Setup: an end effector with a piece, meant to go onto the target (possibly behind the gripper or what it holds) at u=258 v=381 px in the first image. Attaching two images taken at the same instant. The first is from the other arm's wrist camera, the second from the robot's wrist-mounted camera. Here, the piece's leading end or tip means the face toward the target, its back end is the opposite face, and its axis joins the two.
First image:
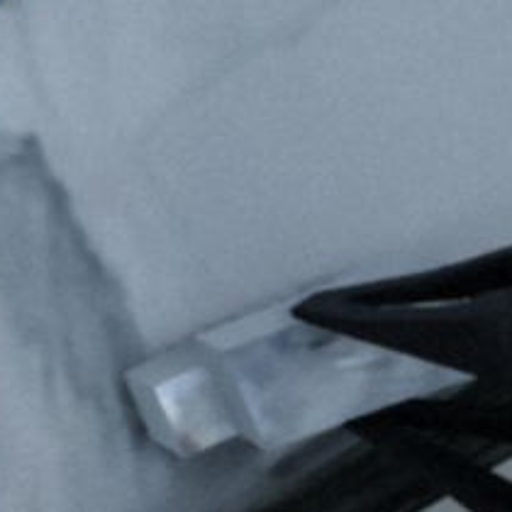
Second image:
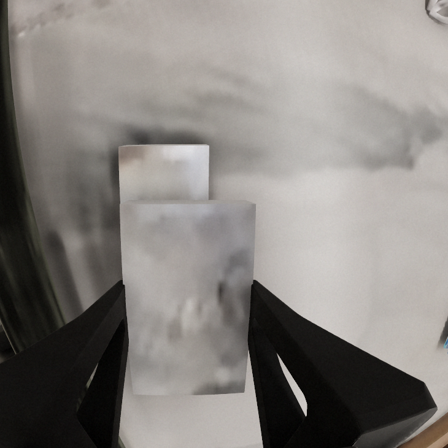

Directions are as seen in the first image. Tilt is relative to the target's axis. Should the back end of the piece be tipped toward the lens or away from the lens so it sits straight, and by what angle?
Away from the lens, 5.4°
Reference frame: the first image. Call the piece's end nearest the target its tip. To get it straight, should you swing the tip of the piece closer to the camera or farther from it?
closer
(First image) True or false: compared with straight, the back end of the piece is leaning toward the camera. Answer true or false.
true
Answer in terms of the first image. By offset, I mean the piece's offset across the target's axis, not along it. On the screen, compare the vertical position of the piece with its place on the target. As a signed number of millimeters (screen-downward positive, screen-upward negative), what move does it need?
+20.6 mm
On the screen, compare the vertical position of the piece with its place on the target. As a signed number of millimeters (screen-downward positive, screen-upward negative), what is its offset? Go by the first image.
-20.6 mm
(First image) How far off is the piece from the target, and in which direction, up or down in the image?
20.6 mm up
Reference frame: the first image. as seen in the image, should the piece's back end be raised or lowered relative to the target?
it should be raised.
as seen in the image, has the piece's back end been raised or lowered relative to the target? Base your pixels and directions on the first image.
it's been lowered.
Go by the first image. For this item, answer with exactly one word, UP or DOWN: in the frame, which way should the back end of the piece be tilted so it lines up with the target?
UP
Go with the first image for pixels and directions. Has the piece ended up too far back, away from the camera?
Yes
